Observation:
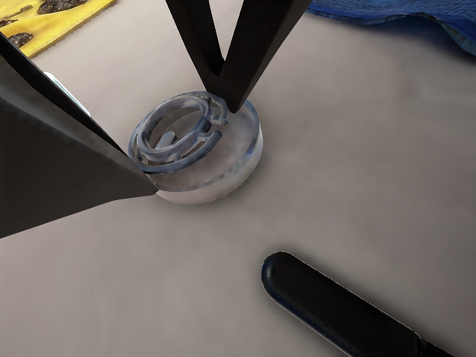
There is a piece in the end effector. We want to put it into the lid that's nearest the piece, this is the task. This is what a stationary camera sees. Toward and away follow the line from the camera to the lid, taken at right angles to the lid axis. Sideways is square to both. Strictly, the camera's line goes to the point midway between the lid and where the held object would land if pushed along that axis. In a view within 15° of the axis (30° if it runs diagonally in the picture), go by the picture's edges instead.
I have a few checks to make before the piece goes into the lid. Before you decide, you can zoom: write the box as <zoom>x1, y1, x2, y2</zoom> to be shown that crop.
<zoom>60, 10, 330, 280</zoom>
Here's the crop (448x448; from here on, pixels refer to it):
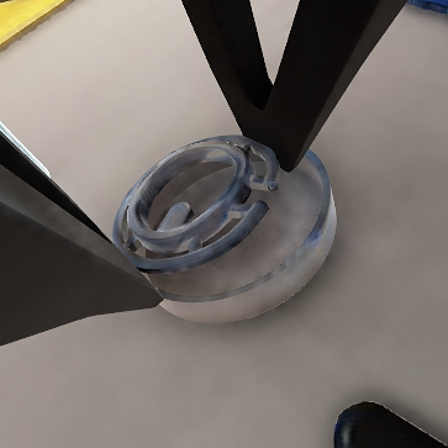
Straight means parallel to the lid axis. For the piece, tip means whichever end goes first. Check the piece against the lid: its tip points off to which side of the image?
Right
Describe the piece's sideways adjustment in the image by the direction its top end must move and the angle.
Right, 2°
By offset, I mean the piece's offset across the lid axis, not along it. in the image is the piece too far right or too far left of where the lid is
too far left
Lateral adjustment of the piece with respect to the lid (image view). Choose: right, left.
Right
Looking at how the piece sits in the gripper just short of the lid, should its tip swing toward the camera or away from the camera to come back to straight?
Its tip should swing 6° away from the camera.
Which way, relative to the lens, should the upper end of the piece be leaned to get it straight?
Toward the lens
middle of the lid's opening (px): [222, 208]
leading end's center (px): [199, 200]
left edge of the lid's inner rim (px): [129, 259]
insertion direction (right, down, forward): [0.25, 0.55, 0.80]
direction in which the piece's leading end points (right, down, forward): [0.33, 0.60, 0.73]
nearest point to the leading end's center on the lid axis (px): [215, 195]
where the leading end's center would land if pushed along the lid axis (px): [206, 212]
